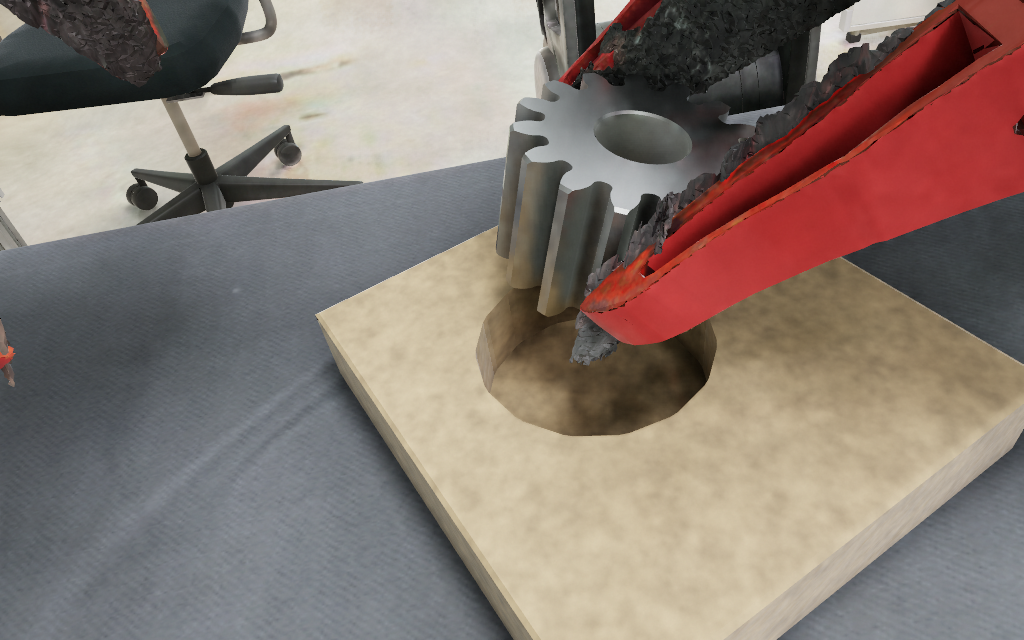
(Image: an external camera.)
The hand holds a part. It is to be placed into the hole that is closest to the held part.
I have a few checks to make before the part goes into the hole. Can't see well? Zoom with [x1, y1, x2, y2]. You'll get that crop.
[410, 40, 910, 540]
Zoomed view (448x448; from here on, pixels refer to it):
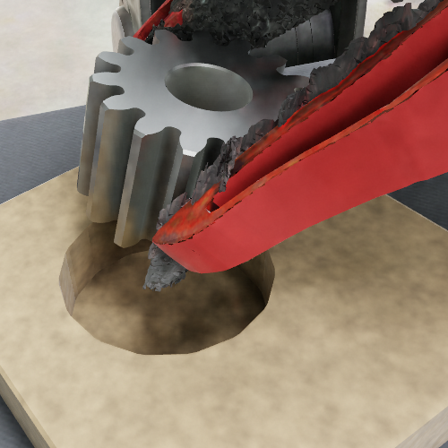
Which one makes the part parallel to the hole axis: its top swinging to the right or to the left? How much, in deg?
Left, 13.1°
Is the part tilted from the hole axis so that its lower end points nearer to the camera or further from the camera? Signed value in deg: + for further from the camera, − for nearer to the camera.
+0.1
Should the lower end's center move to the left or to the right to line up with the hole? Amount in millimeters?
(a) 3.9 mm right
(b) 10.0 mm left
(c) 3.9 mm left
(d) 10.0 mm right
c
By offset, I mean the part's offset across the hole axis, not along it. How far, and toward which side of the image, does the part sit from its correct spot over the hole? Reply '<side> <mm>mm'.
right 3.9mm
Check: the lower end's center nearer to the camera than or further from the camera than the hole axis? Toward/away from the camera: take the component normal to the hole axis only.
Further
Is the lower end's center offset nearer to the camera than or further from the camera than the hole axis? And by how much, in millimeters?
Further, 12.1 mm
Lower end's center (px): (180, 194)
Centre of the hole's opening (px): (164, 268)
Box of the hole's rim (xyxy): [59, 199, 273, 354]
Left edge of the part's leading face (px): (76, 183)
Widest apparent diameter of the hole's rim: 214 px
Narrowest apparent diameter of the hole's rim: 155 px
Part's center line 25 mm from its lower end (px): (208, 87)
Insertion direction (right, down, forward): [0.12, 0.71, 0.70]
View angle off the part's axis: 51.3°
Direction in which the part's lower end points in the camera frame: [-0.10, 0.70, 0.71]
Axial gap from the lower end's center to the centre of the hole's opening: 8.8 mm
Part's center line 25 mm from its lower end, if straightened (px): (175, 86)
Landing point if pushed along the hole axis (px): (181, 226)
